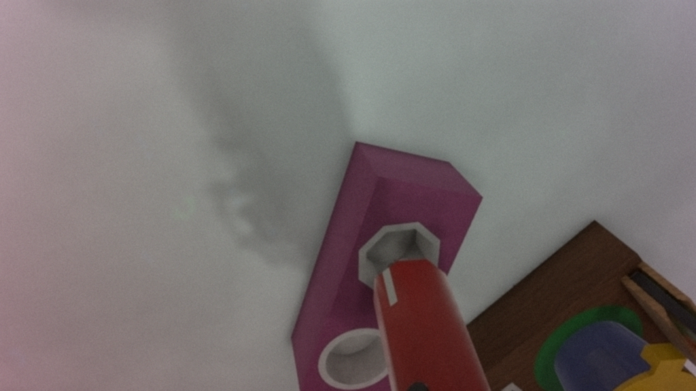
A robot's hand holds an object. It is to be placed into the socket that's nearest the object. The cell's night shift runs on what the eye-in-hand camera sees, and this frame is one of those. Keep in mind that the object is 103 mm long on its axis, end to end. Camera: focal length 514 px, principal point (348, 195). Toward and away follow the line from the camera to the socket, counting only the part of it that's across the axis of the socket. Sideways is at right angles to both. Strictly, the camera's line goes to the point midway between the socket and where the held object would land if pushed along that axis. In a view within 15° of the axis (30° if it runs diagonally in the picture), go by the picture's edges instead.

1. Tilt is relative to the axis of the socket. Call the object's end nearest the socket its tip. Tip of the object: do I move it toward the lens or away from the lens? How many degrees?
Away from the lens, 2.4°
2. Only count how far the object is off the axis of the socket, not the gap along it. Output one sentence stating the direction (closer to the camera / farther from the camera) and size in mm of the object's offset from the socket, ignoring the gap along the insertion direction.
The object is 3.0 mm farther from the camera.
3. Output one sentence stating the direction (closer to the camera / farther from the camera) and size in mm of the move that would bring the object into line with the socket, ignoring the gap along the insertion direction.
Move it 3.0 mm closer to the camera.
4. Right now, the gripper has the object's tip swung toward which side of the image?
Right
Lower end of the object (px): (403, 266)
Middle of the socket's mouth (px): (399, 259)
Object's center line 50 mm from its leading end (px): (425, 344)
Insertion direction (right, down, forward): [-0.21, -0.46, 0.86]
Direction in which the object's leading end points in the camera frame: [-0.10, -0.55, 0.83]
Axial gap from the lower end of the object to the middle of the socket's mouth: 2.0 mm
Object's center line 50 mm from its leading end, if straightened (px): (439, 334)
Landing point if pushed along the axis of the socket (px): (401, 263)
